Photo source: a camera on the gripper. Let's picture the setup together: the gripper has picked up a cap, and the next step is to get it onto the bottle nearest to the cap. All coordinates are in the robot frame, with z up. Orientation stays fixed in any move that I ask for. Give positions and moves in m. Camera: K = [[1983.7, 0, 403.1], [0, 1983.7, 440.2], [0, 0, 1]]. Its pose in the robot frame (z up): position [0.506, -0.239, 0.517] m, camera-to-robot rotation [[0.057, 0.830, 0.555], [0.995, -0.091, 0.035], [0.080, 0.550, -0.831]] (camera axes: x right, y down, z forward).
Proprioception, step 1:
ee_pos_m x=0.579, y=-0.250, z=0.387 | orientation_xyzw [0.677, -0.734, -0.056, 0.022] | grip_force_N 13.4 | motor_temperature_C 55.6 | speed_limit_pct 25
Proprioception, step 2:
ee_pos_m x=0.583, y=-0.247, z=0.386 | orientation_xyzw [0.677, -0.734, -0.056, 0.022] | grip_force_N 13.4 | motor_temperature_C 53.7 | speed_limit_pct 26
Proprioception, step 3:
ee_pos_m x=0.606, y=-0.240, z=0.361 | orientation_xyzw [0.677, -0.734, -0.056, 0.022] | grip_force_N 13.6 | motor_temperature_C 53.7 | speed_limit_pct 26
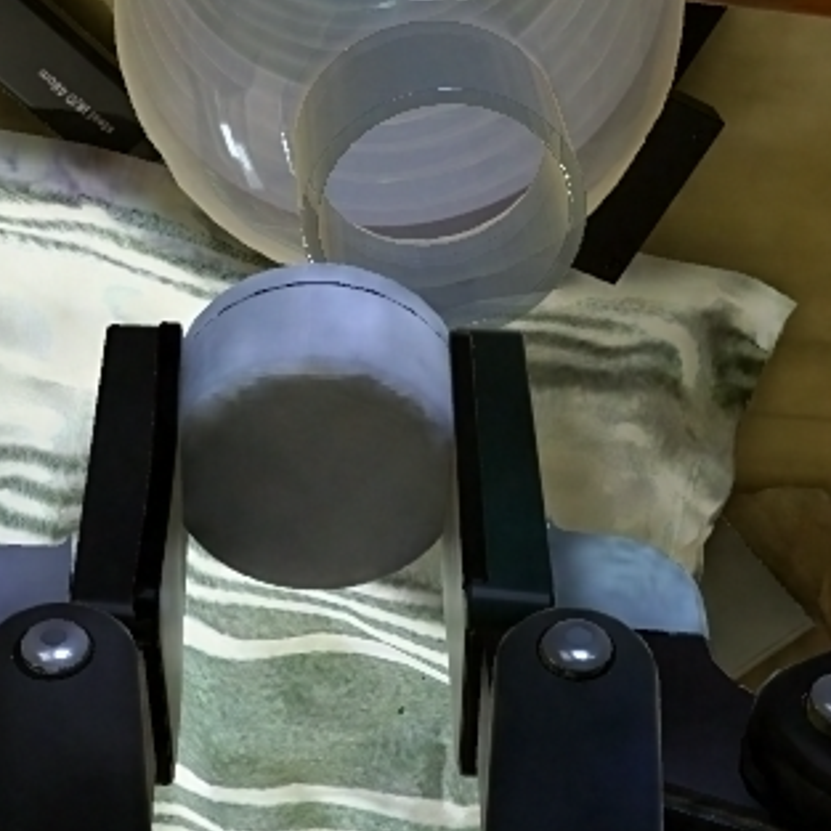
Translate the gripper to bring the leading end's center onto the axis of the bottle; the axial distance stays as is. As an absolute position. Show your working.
Now at x=0.606, y=-0.240, z=0.361
Move by x=-0.014, y=0.013, z=0.000
x: 0.606 - 0.014 = 0.592
y: -0.240 + 0.013 = -0.227
z: 0.361 + 0.000 = 0.361
=> x=0.592, y=-0.227, z=0.361
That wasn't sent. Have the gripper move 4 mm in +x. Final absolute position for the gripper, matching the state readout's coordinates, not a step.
x=0.610, y=-0.240, z=0.361
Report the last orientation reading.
[0.677, -0.734, -0.056, 0.022]
